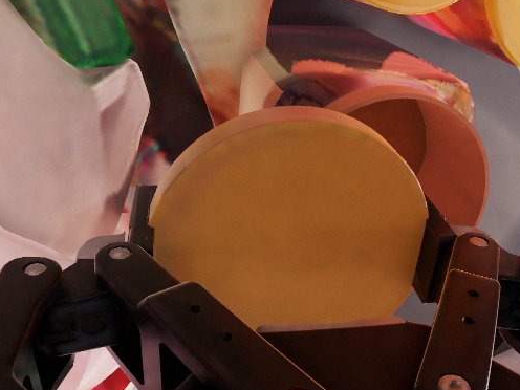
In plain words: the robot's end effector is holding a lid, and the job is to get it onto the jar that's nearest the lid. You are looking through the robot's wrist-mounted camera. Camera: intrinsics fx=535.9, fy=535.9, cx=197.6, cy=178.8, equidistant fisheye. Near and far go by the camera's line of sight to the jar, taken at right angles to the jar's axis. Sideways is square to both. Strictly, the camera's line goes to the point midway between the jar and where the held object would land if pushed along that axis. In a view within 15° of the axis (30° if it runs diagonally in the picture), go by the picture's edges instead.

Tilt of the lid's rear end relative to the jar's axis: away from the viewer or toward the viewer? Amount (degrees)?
1° toward
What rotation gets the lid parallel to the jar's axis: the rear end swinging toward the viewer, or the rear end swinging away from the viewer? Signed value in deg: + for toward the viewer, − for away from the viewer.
-1
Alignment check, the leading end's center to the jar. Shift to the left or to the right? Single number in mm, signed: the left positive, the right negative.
-31
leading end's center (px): (286, 240)
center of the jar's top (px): (389, 208)
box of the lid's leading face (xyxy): [146, 106, 415, 343]
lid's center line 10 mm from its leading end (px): (292, 259)
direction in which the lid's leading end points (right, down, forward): [-0.03, -0.42, 0.91]
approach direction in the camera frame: [-0.07, -0.42, 0.90]
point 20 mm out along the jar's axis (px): (415, 241)
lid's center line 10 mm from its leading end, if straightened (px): (293, 259)
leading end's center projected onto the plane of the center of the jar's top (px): (279, 223)
